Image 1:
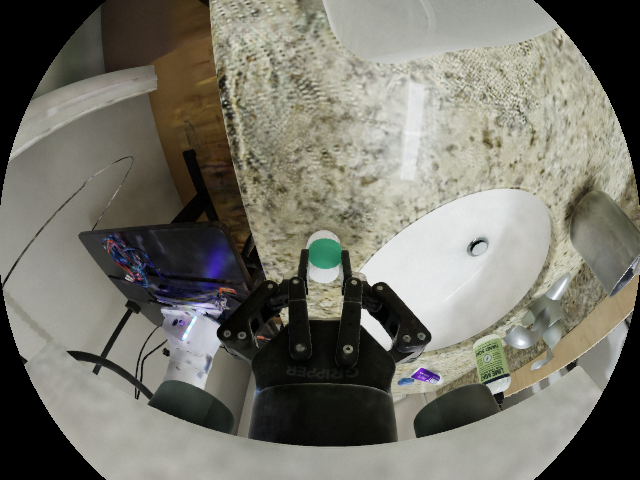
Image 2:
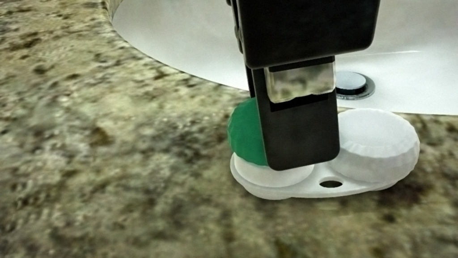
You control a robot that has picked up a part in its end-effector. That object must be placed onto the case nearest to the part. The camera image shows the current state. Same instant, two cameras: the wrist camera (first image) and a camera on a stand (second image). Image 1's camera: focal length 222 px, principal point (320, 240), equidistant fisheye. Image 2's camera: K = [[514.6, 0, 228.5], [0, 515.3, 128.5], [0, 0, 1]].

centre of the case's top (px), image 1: (323, 249)
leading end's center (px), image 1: (325, 251)
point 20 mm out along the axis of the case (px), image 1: (321, 266)
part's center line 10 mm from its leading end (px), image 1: (324, 259)
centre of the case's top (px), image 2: (274, 143)
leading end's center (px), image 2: (276, 138)
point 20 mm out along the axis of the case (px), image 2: (274, 91)
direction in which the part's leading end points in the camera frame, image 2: [0.06, 0.83, 0.55]
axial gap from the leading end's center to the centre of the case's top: 0.7 mm
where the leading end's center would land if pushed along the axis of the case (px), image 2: (276, 139)
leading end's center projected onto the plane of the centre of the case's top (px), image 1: (325, 250)

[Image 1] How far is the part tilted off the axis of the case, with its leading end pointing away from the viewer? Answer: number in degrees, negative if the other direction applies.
+1

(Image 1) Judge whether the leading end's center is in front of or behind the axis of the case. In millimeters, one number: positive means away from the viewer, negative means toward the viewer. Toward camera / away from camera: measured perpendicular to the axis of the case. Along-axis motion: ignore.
+0.8

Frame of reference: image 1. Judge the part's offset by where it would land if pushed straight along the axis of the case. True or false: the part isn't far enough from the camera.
False

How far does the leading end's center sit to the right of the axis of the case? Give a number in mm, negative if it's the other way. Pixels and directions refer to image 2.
+0.6

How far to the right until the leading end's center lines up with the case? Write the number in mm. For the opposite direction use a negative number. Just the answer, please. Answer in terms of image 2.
-0.6
